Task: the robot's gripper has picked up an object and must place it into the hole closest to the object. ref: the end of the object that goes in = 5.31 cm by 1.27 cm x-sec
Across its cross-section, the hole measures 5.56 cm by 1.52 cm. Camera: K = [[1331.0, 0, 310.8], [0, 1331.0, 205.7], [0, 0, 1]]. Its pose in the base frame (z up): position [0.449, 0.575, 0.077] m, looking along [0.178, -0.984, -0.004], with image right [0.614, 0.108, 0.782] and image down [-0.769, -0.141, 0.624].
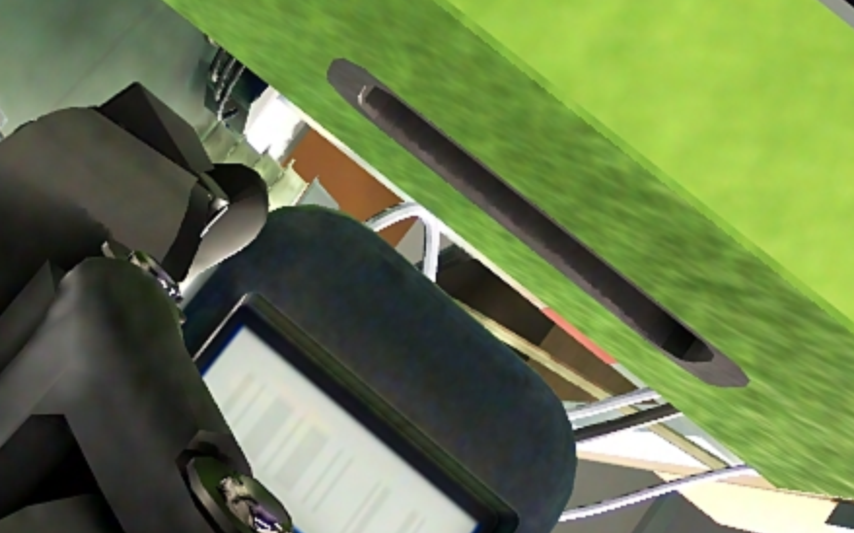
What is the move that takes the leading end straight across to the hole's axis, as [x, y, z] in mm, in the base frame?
[0.0, -1.5, 2.6]

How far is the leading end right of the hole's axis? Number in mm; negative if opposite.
-2.4

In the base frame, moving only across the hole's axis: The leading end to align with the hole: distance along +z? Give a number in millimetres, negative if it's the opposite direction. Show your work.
Move right ≈ 2.4 mm, along [0.00, 0.13, 0.99]
Move farther from the camera ≈ 1.8 mm, along [0.00, -0.99, 0.13]
z: 2.4 × 0.99 + 1.8 × 0.13 = 2.6 mm
Final answer: 2.6

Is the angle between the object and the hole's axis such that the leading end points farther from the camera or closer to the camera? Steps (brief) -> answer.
If it were straight, the object would be seen about 79° from end-on
It's seen about 75° from end-on
Its tail end leans 79 - 75 = 4° closer to the camera, so its leading end points farther from the camera
Final answer: Farther

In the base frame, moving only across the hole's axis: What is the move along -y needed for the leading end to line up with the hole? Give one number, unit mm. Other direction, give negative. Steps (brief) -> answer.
Move right ≈ 2.4 mm, along [0.00, 0.13, 0.99]
Move farther from the camera ≈ 1.8 mm, along [0.00, -0.99, 0.13]
y: 2.4 × 0.13 + 1.8 × -0.99 = -1.5 mm
Final answer: 1.5

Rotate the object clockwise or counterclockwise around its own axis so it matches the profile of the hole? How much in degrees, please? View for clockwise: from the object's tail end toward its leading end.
8 degrees counterclockwise

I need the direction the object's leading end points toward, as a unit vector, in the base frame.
[1.00, -0.08, 0.01]
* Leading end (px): (449, 302)
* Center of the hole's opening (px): (531, 226)
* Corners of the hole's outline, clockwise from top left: (370, 77), (726, 360), (679, 363), (353, 104)
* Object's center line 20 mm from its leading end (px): (353, 429)
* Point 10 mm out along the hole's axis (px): (485, 287)
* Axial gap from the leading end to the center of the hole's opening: 14.7 mm
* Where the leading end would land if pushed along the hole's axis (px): (518, 212)
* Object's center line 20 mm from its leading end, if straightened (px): (352, 430)
